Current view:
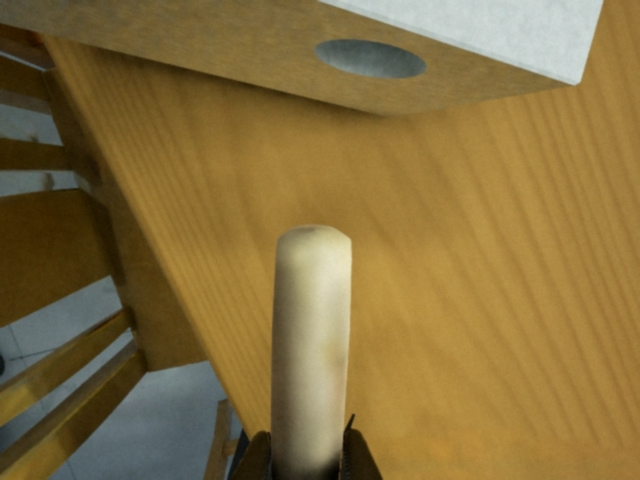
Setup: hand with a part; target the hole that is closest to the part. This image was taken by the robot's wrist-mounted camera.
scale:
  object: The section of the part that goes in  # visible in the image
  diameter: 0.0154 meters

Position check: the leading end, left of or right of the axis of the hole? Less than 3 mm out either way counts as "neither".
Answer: Left
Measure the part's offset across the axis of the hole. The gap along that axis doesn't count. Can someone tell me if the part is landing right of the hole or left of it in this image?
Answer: It's landing left of it.
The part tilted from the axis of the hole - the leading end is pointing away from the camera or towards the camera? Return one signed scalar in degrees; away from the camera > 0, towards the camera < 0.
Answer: -9
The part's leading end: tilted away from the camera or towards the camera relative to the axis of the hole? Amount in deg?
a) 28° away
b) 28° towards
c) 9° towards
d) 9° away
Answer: c
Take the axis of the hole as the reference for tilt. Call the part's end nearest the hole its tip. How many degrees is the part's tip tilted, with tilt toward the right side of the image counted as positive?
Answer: -7°
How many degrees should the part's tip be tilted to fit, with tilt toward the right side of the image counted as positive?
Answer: 7°
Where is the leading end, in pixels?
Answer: [314, 230]
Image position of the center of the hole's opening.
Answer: [369, 61]
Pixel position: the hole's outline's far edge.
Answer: [365, 75]
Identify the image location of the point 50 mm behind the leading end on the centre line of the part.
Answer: [306, 441]
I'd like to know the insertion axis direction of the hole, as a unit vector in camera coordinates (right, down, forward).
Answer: [0.17, -0.97, -0.18]
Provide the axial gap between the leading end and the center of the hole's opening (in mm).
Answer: 29.6 mm
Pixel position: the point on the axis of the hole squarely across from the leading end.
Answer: [337, 233]
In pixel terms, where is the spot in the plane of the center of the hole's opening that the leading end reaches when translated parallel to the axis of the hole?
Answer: [344, 56]
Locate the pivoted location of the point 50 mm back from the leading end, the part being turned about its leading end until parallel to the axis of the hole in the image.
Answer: [272, 468]
